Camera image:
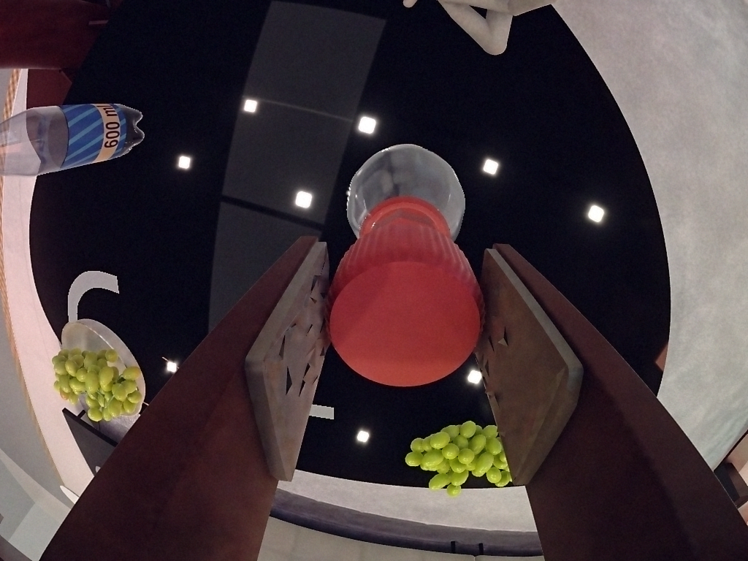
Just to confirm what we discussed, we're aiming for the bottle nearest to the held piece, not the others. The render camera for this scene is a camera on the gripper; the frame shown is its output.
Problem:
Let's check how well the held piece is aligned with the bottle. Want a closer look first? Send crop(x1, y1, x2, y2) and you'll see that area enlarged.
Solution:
crop(250, 80, 530, 360)
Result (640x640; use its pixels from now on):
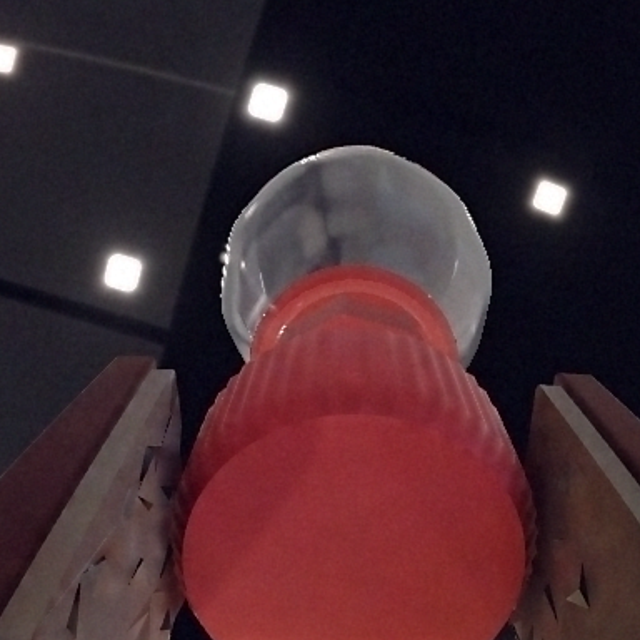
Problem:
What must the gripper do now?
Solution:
Tilt the held piece's back end 2.7° toward the camera, pivoting on its leading end. Shift the held piece 3.1 mm away from the camera. Then slide it straight on.
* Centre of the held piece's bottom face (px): (352, 479)
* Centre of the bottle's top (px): (353, 406)
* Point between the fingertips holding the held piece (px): (351, 489)
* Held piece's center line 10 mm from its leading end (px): (353, 534)
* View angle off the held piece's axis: 27.7°
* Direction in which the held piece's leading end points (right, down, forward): [0.07, -0.44, 0.90]
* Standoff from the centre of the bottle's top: 29.2 mm
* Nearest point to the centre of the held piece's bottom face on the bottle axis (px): (350, 508)
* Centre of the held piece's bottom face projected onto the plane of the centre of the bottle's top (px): (354, 384)
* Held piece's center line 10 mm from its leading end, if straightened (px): (350, 529)
